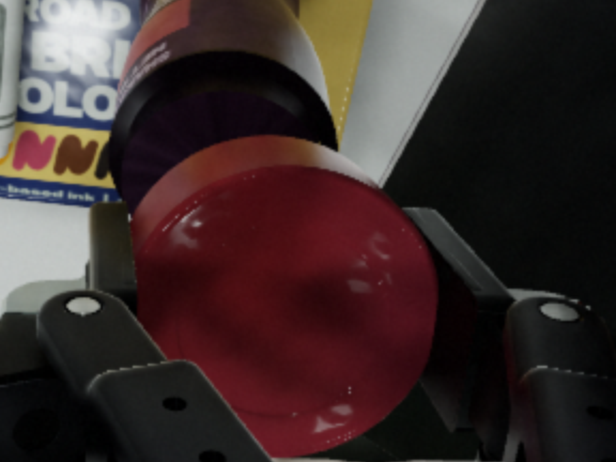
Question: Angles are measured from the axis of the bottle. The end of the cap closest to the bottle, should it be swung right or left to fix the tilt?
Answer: It should be swung right.

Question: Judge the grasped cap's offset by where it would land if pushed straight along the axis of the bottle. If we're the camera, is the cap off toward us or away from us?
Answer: toward us

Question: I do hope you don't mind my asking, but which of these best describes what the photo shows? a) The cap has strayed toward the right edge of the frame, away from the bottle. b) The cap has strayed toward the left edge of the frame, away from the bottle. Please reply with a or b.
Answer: a

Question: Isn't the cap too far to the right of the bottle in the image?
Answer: Yes

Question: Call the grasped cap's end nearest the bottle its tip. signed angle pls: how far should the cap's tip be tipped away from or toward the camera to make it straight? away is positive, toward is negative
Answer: -14°
